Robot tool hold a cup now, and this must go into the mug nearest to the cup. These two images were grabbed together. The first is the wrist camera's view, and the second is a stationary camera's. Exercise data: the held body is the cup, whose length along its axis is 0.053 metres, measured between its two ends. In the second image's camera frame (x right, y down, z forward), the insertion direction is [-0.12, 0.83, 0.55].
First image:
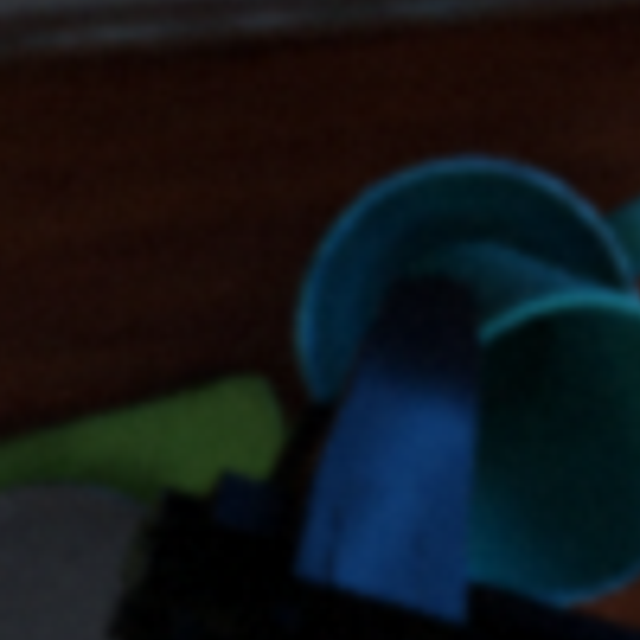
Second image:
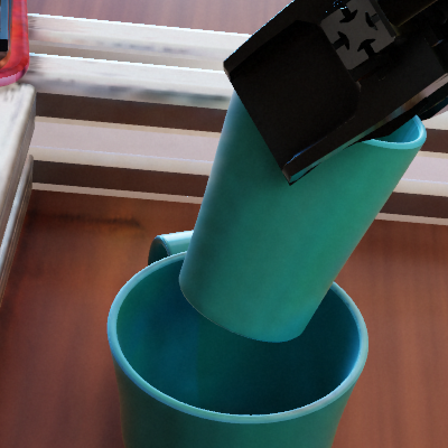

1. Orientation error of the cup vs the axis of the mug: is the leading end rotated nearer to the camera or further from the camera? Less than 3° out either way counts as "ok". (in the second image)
Nearer
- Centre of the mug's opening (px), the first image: [470, 330]
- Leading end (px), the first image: [469, 330]
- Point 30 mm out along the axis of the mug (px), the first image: [471, 338]
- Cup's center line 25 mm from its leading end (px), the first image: [510, 381]
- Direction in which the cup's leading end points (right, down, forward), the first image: [-0.32, -0.28, 0.90]
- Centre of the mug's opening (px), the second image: [239, 326]
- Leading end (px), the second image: [240, 304]
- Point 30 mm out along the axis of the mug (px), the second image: [252, 219]
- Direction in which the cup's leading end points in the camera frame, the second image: [-0.39, 0.86, 0.33]
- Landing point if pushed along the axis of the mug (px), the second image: [238, 327]
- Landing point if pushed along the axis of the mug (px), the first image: [468, 329]
